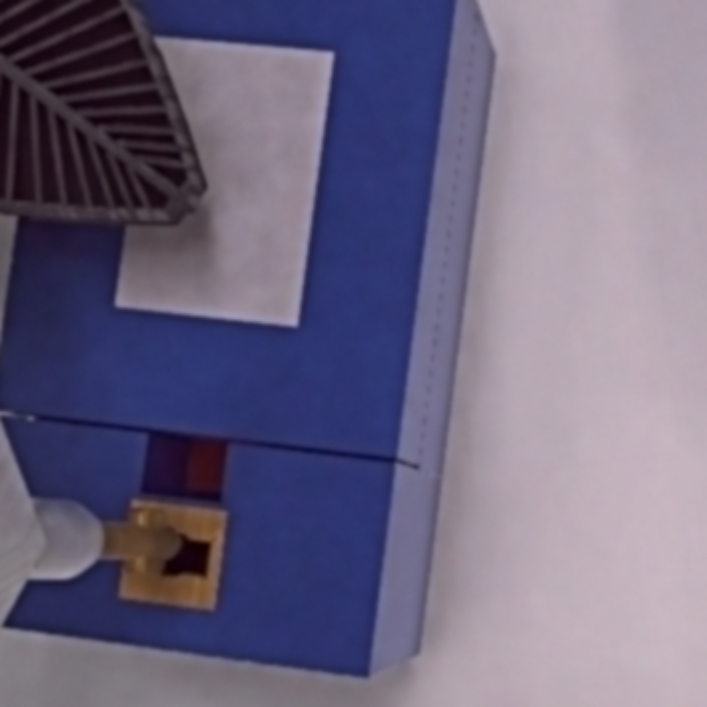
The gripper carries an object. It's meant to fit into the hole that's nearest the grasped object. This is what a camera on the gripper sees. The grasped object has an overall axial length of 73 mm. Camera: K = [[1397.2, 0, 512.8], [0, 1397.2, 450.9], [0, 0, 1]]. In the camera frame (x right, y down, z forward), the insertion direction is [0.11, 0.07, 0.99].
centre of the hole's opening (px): (172, 554)
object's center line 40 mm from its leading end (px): (14, 537)
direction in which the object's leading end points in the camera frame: [0.36, 0.08, 0.93]
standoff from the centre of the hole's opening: 7.1 mm
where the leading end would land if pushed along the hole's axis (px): (188, 542)
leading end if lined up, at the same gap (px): (157, 554)

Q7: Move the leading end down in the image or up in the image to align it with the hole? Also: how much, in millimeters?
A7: down, 2.1 mm

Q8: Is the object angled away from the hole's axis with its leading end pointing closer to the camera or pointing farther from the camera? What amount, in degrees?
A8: closer, 15°

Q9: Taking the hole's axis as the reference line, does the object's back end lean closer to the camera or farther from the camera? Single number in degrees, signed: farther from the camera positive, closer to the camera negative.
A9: +15

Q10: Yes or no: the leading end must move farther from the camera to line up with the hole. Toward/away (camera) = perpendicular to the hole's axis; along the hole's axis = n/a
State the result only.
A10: yes

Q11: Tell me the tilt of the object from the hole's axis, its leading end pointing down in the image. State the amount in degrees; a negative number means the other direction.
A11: +1
